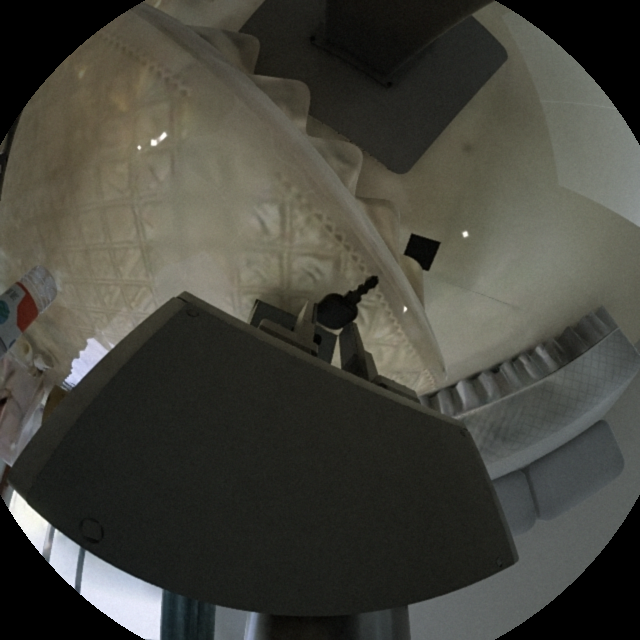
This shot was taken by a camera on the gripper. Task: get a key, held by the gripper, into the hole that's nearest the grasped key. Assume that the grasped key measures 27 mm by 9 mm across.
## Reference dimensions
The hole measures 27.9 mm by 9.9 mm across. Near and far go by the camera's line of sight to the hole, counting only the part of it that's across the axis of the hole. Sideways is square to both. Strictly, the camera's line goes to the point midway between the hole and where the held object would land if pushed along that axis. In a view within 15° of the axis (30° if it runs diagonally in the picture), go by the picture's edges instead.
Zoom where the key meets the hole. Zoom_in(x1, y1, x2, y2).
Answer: zoom_in(270, 250, 410, 390)
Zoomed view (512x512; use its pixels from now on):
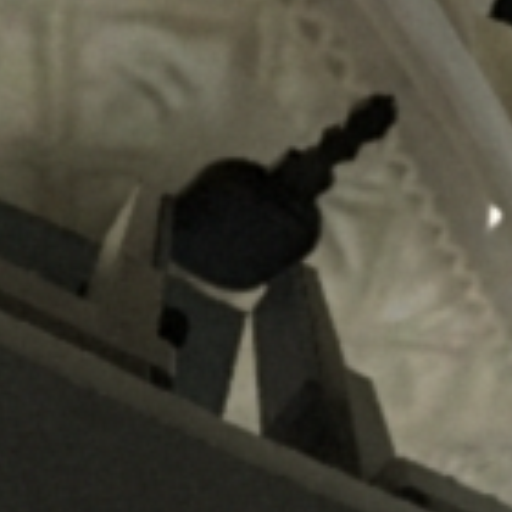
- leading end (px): (192, 263)
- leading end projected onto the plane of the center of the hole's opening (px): (153, 287)

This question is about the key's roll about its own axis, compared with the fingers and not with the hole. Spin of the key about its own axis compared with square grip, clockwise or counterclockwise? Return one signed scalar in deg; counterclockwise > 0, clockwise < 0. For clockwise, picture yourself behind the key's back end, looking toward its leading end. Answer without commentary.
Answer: -0.7

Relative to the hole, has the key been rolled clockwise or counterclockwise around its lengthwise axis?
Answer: clockwise

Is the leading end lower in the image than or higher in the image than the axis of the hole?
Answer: higher

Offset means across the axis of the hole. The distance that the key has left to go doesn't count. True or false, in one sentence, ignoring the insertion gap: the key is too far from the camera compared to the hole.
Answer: True, it is too far from the camera.

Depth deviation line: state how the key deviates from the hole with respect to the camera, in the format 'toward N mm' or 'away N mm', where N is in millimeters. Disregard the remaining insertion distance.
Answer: away 7.6 mm

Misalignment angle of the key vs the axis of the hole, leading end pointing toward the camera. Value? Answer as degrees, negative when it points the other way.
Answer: +3.8

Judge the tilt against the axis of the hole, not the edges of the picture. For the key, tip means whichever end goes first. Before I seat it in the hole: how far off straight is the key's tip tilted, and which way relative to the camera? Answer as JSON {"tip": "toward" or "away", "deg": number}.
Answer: {"tip": "toward", "deg": 3.8}
